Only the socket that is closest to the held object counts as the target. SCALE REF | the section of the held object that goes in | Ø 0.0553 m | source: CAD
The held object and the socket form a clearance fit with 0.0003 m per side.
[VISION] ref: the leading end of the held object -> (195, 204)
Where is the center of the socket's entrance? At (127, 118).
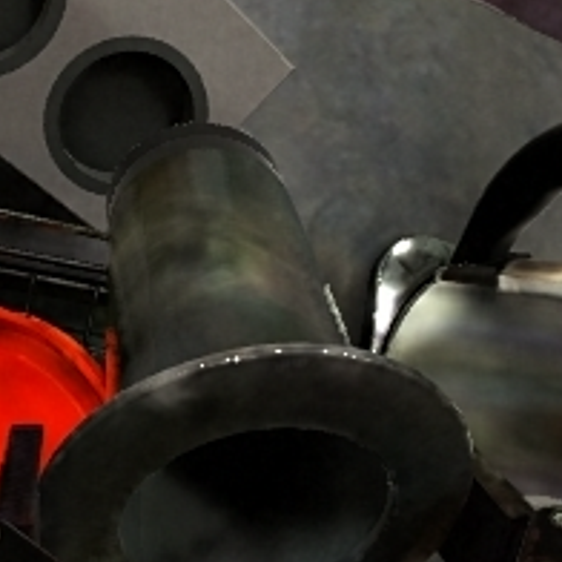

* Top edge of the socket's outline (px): (129, 50)
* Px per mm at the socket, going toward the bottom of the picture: 2.4
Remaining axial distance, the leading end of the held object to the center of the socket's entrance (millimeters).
Hard to tell from this far: about 72 to 104 mm. A closer look would help.
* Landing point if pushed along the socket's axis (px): (131, 126)
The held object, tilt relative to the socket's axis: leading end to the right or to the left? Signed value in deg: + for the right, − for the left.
11
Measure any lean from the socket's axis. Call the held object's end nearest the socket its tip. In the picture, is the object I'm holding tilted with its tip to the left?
No
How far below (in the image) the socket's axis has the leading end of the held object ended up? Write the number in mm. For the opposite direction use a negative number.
3
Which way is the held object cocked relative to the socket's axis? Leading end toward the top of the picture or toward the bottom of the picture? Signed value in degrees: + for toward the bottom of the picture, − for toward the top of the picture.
-6
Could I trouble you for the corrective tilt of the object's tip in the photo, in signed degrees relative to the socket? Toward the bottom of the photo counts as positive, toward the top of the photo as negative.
+6°
